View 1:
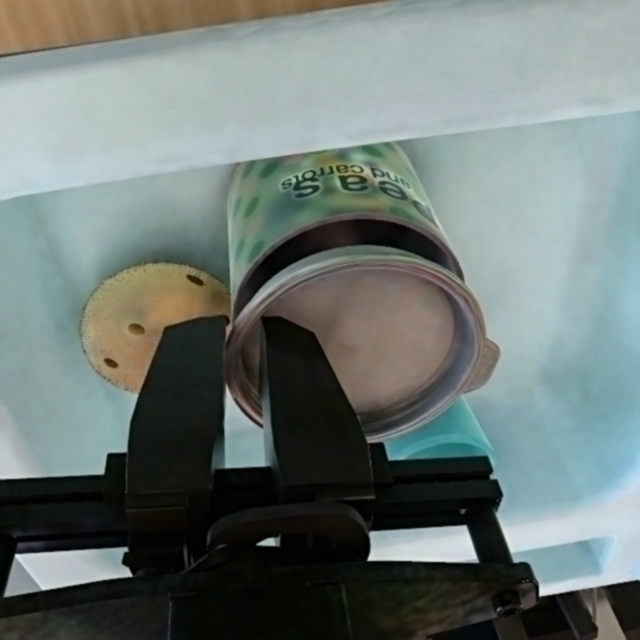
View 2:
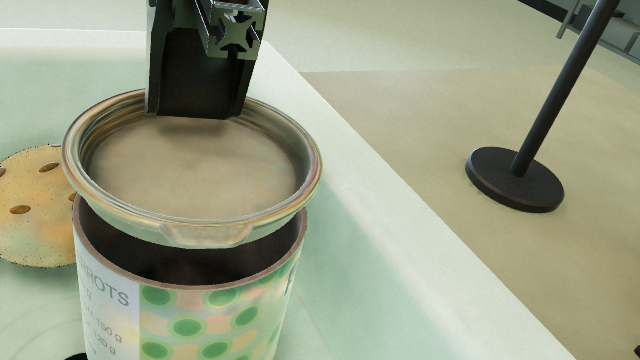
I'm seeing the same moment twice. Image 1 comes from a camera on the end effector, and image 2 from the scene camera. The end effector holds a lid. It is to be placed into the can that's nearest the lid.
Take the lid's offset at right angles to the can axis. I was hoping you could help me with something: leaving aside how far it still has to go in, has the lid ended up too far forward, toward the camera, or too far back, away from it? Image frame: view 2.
back

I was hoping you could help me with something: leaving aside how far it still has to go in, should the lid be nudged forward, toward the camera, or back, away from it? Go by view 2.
forward
